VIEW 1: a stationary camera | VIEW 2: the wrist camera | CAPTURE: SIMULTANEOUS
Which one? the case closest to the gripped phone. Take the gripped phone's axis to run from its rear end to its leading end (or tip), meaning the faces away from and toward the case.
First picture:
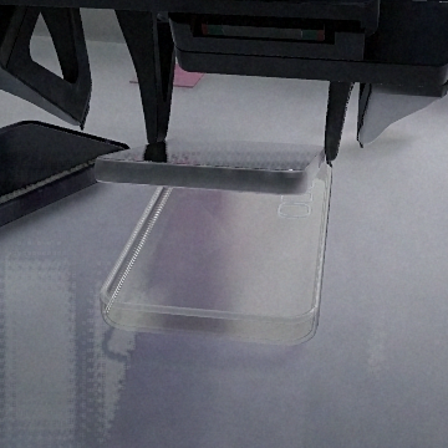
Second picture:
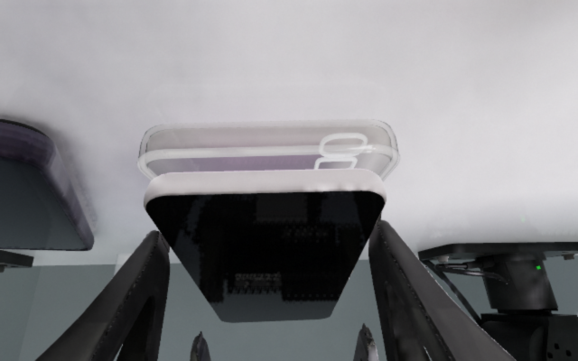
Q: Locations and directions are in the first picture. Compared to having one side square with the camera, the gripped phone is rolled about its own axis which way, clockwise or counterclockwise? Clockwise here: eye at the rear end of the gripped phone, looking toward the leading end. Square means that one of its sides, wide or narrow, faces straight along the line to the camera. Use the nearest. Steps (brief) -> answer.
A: Across its leading end, its midline runs from [141, 167] to [315, 178]
Square to the camera, that would run from [139, 168] to [315, 177]
So it's rolled about 8° clockwise
Answer: clockwise
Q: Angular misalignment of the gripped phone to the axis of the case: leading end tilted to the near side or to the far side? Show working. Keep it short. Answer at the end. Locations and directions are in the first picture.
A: Leading end at [227, 172]
10 mm back along its center line: [228, 147]
If it were straight, that would be at [227, 149]
The difference has a component of 2.5 px to the far side
At about 0.88 px/mm, that's 2.5 / 0.88 = 2.8 mm
Its rear end leans asin(2.8 / 10) = 16° that way, so its leading end points to the near side
Answer: near side
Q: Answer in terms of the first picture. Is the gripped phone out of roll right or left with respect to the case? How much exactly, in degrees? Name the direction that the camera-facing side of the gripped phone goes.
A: left, 1°
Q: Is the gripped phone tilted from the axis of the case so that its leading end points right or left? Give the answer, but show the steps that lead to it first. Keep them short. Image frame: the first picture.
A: Leading end at [227, 172]
10 mm back along its center line: [228, 147]
If it were straight, that would be at [227, 149]
The difference has a component of 1.0 px right
At about 2.54 px/mm, that's 1.0 / 2.54 = 0.4 mm
Its rear end leans asin(0.4 / 10) = 2° that way, so its leading end points left
Answer: left
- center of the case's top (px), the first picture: [233, 216]
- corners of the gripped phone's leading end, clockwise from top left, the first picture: [88, 185], [177, 155], [324, 164], [303, 200]
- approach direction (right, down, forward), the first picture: [0.01, 0.97, 0.25]
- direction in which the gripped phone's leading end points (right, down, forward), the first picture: [-0.05, 1.00, -0.03]
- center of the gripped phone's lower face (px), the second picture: [273, 264]
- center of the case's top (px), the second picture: [276, 220]
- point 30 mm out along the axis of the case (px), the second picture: [277, 285]
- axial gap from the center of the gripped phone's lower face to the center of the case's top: 20.4 mm
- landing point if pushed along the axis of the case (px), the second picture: [272, 222]
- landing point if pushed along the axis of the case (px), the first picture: [226, 220]
